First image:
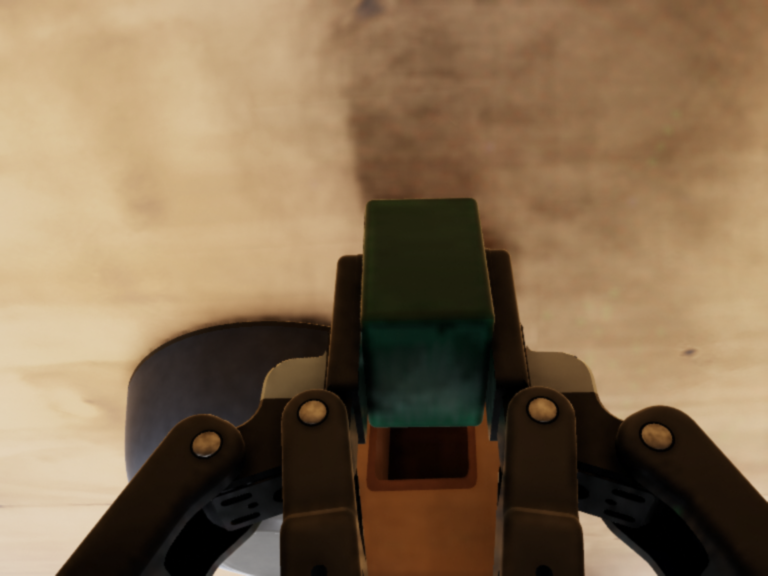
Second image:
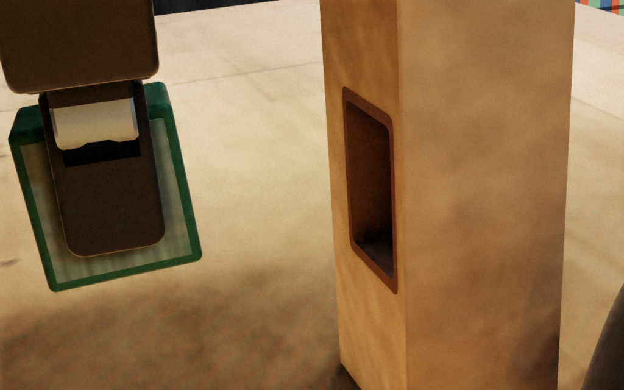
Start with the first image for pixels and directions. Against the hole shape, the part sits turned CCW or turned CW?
CCW

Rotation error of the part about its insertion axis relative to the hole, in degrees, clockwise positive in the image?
-2.7

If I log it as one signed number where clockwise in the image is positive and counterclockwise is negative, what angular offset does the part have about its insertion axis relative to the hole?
-2.7°

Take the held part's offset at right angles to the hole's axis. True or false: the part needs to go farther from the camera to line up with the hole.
True

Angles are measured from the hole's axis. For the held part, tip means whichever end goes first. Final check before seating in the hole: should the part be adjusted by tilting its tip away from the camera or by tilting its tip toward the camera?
It should be adjusted by tilting its tip 2.7° away from the camera.

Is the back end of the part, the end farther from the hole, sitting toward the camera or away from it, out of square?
Away from it

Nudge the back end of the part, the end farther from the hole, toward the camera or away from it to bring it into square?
Toward the camera

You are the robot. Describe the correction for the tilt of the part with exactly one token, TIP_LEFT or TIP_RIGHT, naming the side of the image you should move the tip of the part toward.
TIP_RIGHT

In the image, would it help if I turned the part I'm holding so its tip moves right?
Yes

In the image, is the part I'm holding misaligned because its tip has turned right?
No

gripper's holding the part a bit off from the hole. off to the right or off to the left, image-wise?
to the right
